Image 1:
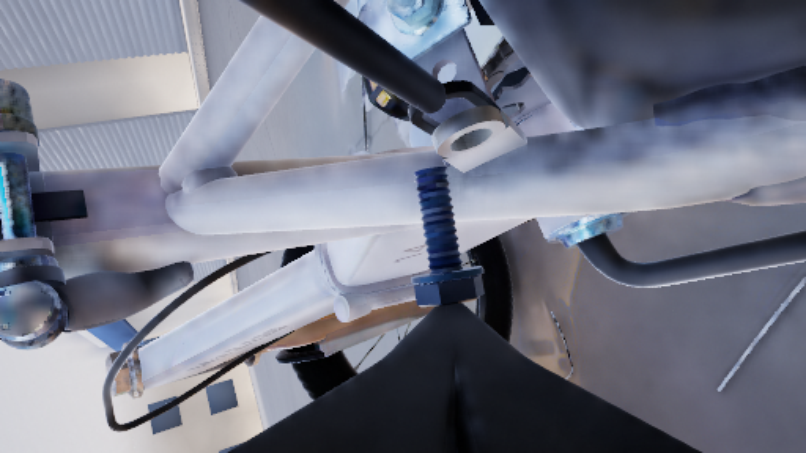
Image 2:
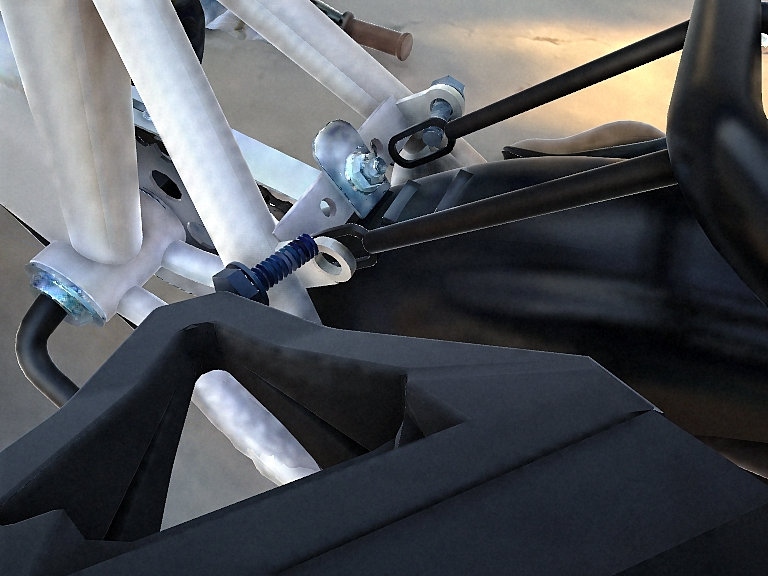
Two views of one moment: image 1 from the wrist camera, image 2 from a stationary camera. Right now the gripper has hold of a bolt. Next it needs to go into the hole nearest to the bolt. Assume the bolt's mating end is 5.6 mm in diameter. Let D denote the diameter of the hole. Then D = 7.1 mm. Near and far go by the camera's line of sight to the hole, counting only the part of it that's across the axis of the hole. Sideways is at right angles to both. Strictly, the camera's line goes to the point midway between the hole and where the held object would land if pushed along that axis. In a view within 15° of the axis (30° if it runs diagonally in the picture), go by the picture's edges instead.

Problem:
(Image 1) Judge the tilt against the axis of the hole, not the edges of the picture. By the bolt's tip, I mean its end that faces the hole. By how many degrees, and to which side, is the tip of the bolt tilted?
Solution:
10.5° to the right
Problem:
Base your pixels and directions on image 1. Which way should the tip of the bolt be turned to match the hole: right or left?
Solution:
Left
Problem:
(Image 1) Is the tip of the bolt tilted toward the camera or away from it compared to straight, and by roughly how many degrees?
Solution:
Toward the camera, 10.0°
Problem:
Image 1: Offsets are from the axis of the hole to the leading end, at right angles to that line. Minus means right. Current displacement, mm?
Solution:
8 mm
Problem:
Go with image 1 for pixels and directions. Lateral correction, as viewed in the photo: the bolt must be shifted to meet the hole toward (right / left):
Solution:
Right
